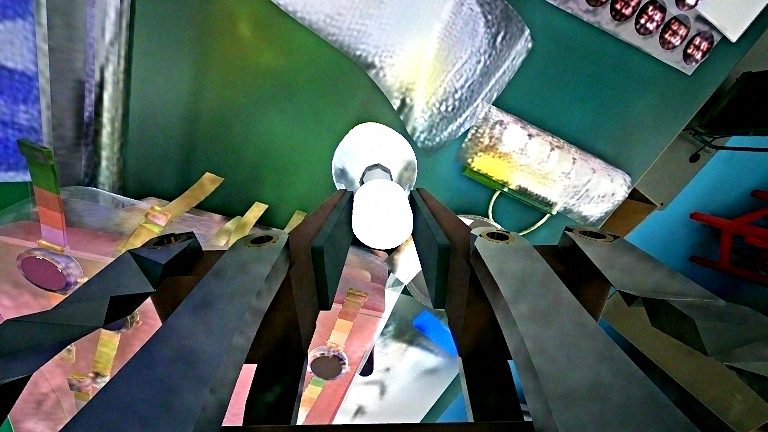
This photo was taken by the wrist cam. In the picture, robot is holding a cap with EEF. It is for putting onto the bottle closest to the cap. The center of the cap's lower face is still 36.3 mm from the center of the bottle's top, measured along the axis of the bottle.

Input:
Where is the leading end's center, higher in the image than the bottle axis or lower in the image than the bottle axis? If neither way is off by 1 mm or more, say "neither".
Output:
Lower
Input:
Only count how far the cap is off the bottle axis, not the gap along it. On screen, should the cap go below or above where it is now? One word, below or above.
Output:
above
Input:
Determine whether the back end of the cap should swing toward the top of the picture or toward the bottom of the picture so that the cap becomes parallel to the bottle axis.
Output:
Up
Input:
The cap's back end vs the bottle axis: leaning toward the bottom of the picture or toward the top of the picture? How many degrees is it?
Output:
Down, 12 degrees
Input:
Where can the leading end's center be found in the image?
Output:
[380, 204]
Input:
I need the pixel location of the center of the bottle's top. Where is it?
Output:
[376, 184]
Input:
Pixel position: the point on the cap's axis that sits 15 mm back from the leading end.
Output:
[381, 221]
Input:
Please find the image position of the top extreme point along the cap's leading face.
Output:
[380, 179]
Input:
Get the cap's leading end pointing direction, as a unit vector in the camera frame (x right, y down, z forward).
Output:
[-0.02, -0.54, 0.84]
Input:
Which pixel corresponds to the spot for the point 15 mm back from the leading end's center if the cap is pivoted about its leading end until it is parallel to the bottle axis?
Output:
[381, 214]
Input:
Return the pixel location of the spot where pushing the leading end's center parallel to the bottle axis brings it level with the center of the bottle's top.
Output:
[380, 188]
